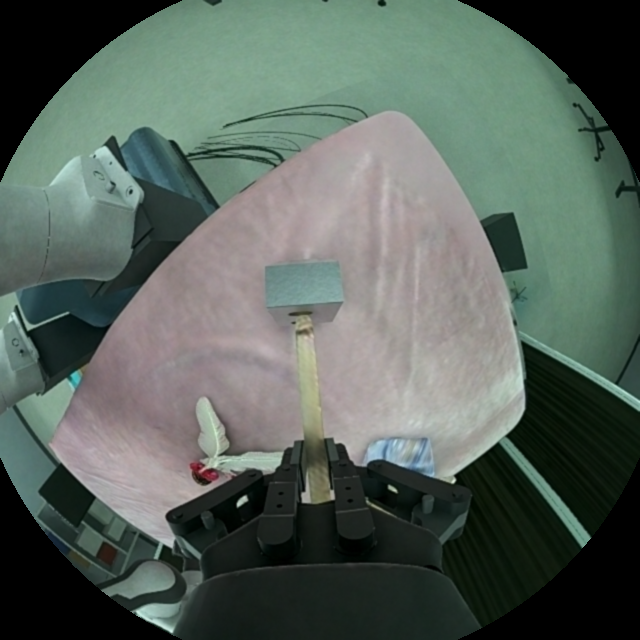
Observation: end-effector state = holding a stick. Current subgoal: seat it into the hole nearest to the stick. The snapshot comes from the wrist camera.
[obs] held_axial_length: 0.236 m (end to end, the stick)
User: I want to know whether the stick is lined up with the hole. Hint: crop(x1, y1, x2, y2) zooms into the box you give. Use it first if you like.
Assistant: crop(260, 280, 360, 380)
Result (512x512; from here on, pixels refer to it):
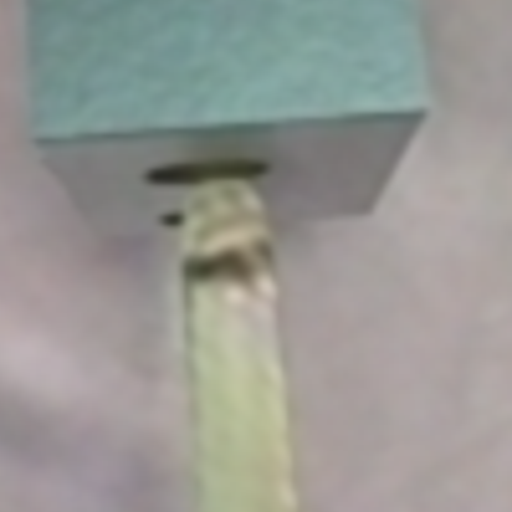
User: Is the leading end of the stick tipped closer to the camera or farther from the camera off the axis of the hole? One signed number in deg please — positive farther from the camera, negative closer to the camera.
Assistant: 11
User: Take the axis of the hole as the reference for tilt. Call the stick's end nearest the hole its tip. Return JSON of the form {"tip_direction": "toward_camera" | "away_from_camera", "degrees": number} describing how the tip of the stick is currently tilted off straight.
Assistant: {"tip_direction": "away_from_camera", "degrees": 11}
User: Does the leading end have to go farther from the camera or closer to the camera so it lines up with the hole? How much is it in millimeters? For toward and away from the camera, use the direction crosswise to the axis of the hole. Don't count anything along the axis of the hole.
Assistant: Unclear from this view: somewhere between 12.0 mm closer and 3.0 mm farther. A closer look or another angle would help.
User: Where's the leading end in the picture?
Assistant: (221,187)
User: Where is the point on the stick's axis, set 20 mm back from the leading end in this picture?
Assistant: (230,304)
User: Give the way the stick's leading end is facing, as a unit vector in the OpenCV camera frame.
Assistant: [-0.10, -0.92, 0.38]
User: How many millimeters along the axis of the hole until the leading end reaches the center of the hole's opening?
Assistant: 2.6 mm
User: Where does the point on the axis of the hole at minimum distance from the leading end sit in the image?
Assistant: (207,188)
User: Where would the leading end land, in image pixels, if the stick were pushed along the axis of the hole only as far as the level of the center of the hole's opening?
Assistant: (220,171)
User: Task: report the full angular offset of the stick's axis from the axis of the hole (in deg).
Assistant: 11
